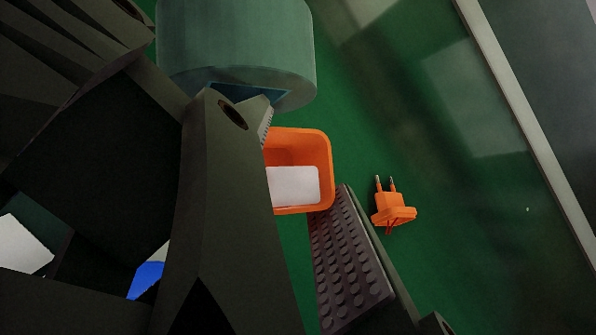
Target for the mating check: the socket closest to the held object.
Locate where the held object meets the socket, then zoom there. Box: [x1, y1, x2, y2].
[120, 0, 440, 320]
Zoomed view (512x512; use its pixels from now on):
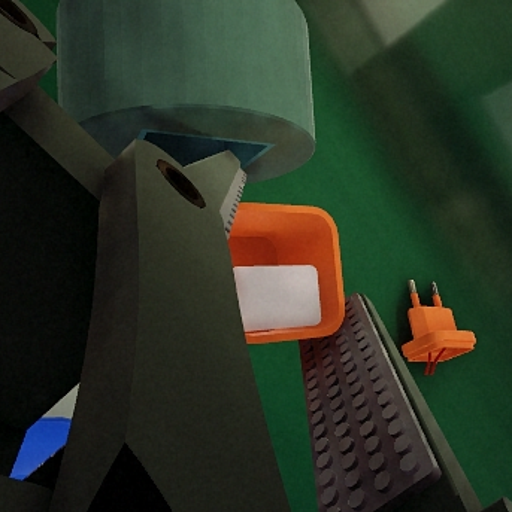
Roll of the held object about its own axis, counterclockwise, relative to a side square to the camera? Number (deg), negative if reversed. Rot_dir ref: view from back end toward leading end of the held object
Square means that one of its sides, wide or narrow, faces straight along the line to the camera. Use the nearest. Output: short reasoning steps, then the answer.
Across its leading end, its midline runs from [203, 217] to [294, 221]
Square to the camera, that would run from [200, 223] to [301, 216]
So it's rolled about 27° clockwise
Final answer: -27
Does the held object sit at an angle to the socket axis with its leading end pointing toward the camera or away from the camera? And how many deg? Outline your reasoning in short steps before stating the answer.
If it were straight, the held object would be seen about 79° from end-on
It's seen about 77° from end-on
Its back end leans 79 - 77 = 2° toward the camera, so its leading end points away from the camera
Final answer: Away, 2°
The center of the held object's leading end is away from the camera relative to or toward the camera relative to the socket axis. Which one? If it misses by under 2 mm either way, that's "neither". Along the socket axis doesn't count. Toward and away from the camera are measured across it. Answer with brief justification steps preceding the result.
Leading end at [251, 219], socket at [194, 158]
Gap along the axis ≈ 21.9 mm
Pushed straight in, it lands at [247, 141]
Its miss has a component of 15.9 px toward the camera
Scale that way ≈ 1.17 px/mm
Offset = 15.9 / 1.17 = 13.6 mm
Final answer: Toward
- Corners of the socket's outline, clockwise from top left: [147, 131], [268, 145], [227, 177], [126, 169]
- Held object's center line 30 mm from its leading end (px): [259, 330]
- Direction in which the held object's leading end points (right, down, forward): [-0.08, -0.99, 0.11]
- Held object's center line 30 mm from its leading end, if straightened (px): [257, 330]
